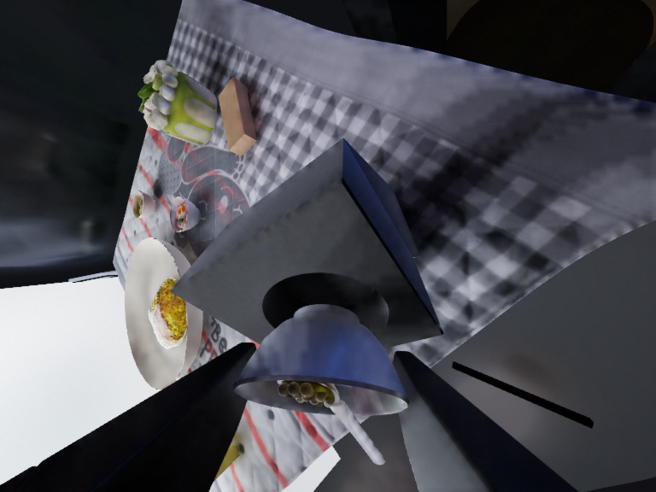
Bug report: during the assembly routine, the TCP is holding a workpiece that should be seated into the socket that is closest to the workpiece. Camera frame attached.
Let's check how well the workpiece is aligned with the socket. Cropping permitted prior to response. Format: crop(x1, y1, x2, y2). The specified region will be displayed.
crop(180, 170, 490, 480)
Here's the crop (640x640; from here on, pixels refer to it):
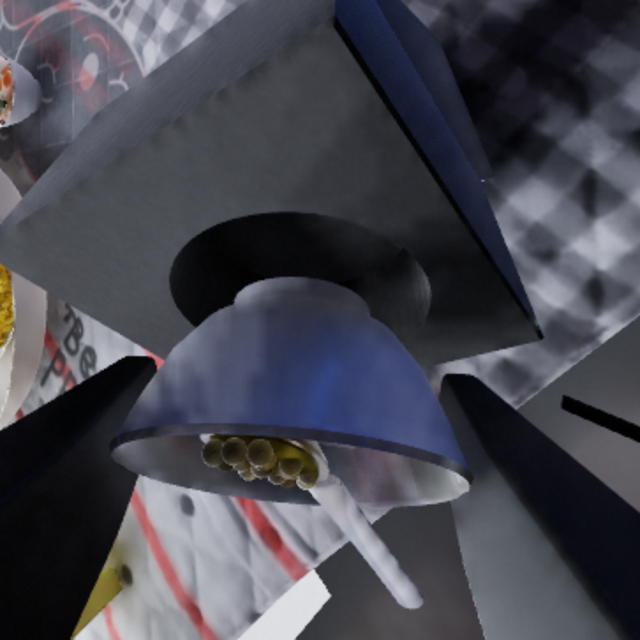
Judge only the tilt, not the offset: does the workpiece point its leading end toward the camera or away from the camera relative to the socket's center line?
Toward
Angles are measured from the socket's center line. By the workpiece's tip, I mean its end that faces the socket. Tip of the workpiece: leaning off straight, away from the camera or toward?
Toward
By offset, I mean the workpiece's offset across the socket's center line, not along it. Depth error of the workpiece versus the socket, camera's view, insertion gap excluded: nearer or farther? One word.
nearer
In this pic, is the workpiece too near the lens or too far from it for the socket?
Too near
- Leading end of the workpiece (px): (301, 312)
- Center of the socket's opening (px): (298, 302)
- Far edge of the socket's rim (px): (293, 364)
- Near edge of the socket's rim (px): (305, 212)
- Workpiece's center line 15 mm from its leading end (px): (292, 427)
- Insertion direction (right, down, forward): [0.06, -0.62, 0.79]
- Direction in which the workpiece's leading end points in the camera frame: [0.07, -0.69, 0.72]
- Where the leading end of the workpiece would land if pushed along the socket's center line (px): (302, 294)
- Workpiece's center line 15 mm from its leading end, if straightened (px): (292, 423)
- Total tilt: 6°
